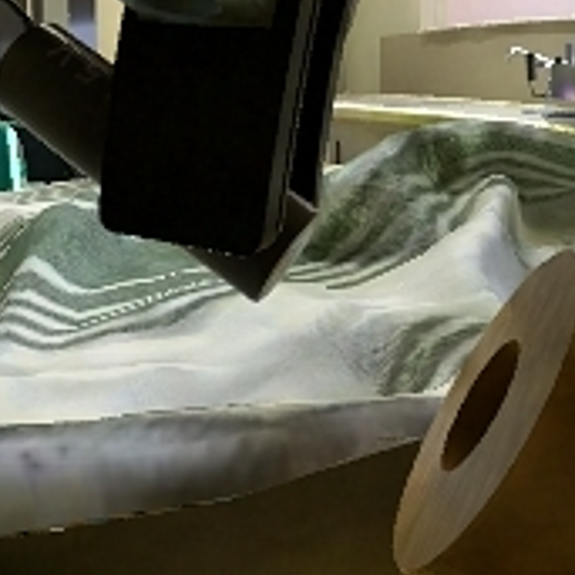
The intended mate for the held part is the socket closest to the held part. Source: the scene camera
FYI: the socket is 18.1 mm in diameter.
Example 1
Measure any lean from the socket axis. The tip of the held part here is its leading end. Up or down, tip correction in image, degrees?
Up 5.6°
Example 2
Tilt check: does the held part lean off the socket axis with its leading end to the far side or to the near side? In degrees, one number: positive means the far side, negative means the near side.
+0.9
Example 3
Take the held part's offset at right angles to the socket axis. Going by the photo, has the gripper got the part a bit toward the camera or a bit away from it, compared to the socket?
A bit away from the camera, 5.5 mm.
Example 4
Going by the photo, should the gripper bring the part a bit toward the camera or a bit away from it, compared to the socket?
A bit toward the camera, 5.5 mm.
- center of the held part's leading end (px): (293, 261)
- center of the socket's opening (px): (478, 405)
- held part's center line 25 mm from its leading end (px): (144, 152)
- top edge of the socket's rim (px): (515, 339)
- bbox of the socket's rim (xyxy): [441, 339, 519, 472]
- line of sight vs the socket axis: 76.3°
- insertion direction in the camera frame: [0.86, 0.49, 0.12]
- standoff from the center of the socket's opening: 28.3 mm
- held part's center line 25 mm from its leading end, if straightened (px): (135, 169)
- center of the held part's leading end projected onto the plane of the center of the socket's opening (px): (486, 370)
